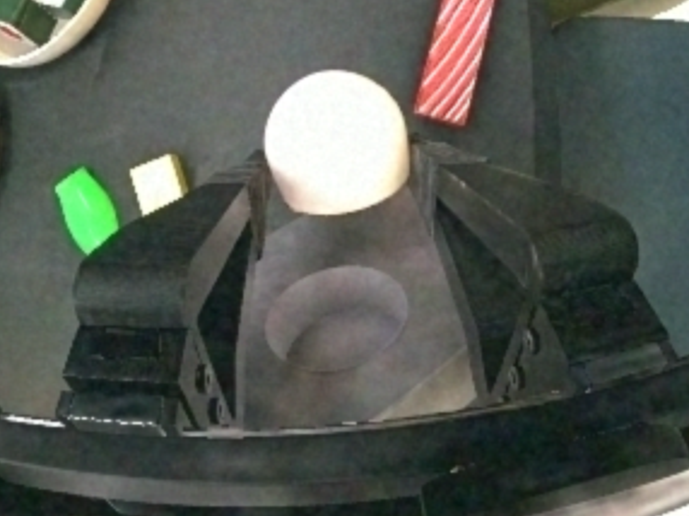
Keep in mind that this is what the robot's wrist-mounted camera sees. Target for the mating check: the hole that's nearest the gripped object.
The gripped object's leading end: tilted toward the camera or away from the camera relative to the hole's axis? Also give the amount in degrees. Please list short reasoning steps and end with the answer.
Leading end at x=345, y=181
30 mm back along its center line: x=321, y=81
If it were straight, that would be at x=321, y=82
The difference has a component of 0.9 px away from the camera
At about 1.22 px/mm, that's 0.9 / 1.22 = 0.7 mm
Its back end leans asin(0.7 / 30) = 1° that way, so its leading end points toward the camera
So: toward, 1 deg
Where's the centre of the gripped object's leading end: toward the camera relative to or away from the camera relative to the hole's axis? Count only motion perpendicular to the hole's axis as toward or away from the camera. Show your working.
Leading end at x=345, y=181, hole at x=335, y=313
Gap along the axis ≈ 28.5 mm
Pushed straight in, it lands at x=364, y=258
Its miss has a component of 45.2 px away from the camera
Scale that way ≈ 2.2 px/mm
Offset = 45.2 / 2.2 = 20.5 mm
So: away
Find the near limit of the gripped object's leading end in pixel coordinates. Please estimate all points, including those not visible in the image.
x=357, y=214
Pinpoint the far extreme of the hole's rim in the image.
x=325, y=269
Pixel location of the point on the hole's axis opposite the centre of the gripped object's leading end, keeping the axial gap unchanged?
x=310, y=233
